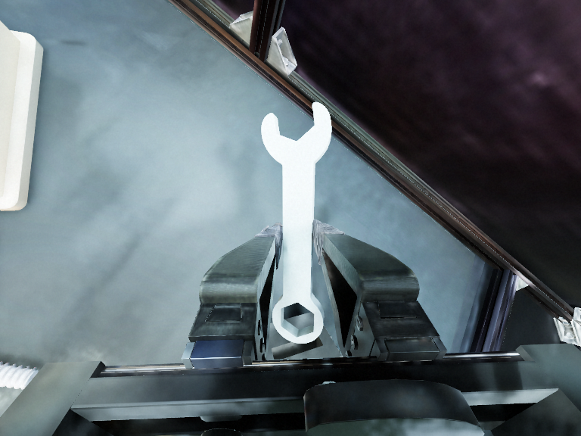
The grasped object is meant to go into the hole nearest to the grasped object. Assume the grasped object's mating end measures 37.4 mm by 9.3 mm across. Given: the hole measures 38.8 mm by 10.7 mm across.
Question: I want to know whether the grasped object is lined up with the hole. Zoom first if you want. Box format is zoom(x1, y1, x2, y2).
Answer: zoom(160, 110, 430, 380)
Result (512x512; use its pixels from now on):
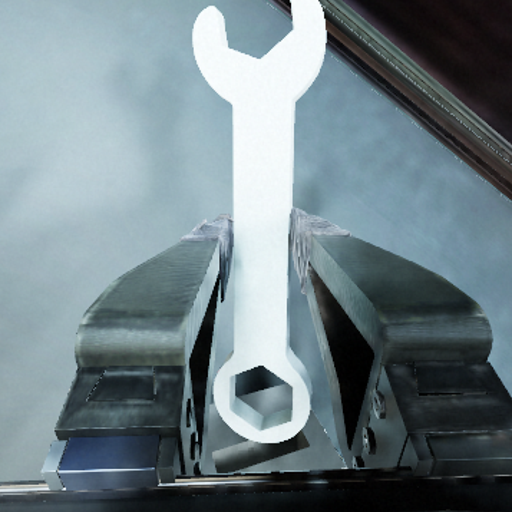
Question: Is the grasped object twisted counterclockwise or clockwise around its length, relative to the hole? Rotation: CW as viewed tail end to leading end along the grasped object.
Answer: Clockwise
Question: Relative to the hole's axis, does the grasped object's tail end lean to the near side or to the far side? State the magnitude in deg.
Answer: 11° to the far side
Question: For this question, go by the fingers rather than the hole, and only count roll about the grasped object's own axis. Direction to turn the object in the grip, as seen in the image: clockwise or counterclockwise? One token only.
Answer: counterclockwise
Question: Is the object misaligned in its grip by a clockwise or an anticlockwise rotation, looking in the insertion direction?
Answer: Clockwise
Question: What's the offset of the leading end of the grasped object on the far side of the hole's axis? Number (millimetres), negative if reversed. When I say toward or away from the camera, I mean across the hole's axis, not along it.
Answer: -0.2
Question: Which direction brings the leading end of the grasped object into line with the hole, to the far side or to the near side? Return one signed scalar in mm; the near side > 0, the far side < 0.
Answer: -0.2
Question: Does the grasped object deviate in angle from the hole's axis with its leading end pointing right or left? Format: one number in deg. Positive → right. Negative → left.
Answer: 1
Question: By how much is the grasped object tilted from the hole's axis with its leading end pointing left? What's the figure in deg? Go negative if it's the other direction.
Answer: -1
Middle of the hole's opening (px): (261, 449)
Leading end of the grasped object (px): (262, 434)
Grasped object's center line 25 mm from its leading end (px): (262, 376)
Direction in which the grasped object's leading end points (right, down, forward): [0.00, 0.99, 0.17]
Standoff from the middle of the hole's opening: 8.4 mm
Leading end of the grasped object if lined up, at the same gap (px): (261, 434)
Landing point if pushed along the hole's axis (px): (261, 449)
